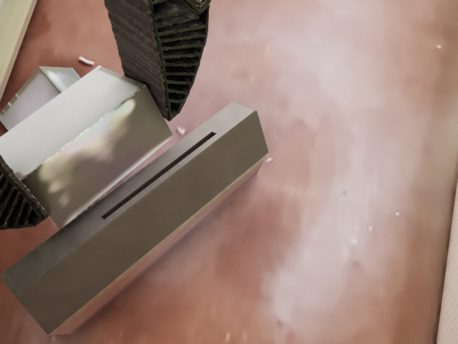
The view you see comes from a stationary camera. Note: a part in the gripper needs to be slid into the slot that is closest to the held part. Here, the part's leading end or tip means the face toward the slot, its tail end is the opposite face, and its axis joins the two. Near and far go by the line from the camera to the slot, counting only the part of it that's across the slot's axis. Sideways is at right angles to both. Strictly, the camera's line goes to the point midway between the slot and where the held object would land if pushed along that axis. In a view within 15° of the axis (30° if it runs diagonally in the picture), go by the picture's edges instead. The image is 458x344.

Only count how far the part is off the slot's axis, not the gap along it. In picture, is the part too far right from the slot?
No

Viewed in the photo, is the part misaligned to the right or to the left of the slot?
Left

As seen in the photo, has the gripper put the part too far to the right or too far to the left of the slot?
It has put it too far to the left.

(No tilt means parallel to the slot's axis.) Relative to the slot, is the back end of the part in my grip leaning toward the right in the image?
No
